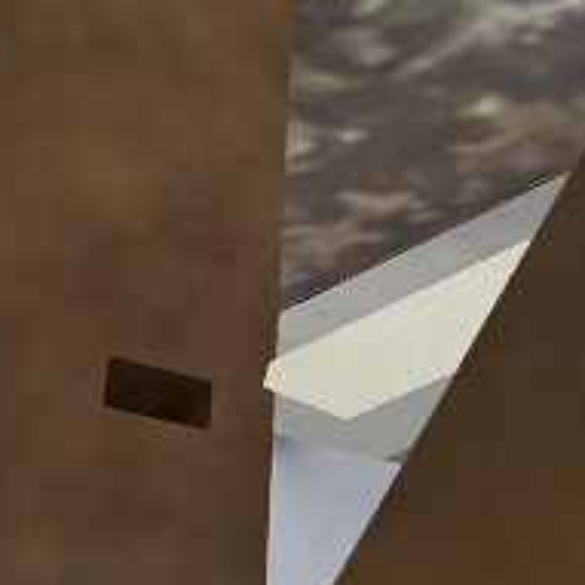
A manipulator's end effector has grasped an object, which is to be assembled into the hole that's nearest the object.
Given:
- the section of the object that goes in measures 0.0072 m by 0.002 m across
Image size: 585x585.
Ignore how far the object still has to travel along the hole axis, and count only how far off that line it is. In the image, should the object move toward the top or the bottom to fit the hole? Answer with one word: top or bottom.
top

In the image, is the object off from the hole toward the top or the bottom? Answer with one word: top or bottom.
bottom

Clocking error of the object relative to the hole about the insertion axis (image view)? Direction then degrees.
CW 10 deg

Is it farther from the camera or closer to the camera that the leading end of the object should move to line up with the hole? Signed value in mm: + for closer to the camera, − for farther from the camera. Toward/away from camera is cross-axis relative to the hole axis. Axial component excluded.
-0.3

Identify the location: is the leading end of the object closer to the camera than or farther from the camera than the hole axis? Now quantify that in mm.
closer, 0.3 mm

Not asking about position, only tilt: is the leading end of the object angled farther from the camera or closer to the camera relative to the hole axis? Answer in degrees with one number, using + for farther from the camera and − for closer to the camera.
9

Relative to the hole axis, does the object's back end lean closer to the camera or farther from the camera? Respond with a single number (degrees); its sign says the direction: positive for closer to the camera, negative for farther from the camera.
9
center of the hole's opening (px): [160, 393]
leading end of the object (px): [308, 391]
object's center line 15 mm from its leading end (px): [464, 319]
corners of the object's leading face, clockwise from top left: [268, 360], [352, 395], [346, 421], [260, 387]
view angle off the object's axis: 42°
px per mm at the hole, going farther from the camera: 11.6
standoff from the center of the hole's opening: 11.3 mm
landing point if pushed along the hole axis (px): [179, 450]
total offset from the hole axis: 4.3 mm
